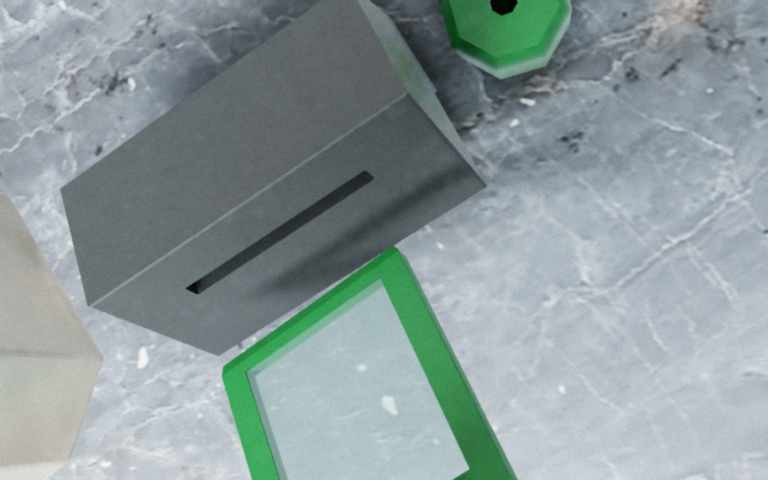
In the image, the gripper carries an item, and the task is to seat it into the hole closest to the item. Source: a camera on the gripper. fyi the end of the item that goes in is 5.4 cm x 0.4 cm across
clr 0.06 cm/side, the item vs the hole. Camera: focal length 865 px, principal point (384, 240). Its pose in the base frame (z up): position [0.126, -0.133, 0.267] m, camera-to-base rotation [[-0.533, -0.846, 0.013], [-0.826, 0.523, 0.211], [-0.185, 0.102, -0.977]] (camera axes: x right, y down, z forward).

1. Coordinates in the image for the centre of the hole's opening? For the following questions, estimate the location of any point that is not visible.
(278, 234)
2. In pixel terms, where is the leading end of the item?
(308, 308)
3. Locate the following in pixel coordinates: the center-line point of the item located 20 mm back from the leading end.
(334, 376)
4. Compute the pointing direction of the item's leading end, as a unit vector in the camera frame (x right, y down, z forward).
[-0.35, -0.72, 0.60]
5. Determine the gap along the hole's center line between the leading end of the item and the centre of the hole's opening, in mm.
20.2
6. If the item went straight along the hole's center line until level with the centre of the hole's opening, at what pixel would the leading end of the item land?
(282, 242)
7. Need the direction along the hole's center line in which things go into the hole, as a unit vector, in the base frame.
[0.86, 0.00, -0.51]
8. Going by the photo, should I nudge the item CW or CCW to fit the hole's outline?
Nudge it 2° CW.
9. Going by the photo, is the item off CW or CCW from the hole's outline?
It's off 2° CCW.
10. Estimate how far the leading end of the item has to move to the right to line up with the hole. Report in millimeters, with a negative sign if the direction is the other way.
-0.2
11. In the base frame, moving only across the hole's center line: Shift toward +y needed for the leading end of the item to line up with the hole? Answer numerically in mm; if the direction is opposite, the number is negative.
-1.4
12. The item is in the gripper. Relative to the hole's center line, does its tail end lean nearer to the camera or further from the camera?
Nearer
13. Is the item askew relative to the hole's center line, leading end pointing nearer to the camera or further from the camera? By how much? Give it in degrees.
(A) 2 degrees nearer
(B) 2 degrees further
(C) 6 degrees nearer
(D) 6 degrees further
D
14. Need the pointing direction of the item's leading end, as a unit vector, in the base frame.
[0.80, 0.04, -0.59]
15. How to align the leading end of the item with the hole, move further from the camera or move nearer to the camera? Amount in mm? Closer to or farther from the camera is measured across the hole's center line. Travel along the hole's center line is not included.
4.2 mm nearer
